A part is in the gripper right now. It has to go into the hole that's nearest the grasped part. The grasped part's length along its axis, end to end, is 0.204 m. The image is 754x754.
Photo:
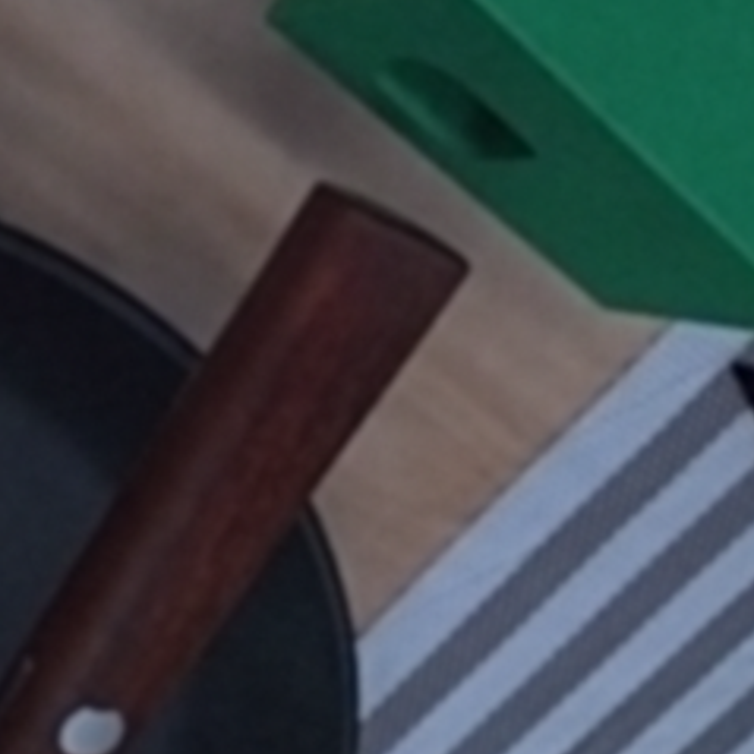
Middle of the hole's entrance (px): (447, 110)
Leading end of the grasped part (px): (395, 211)
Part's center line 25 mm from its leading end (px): (258, 418)
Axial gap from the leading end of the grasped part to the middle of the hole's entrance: 12.0 mm
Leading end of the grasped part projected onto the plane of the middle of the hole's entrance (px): (450, 110)
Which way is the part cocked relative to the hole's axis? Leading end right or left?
Right
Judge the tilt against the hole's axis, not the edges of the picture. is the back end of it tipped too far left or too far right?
left
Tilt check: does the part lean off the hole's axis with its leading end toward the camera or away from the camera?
Toward
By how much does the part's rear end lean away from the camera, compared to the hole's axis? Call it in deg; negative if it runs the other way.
20.3
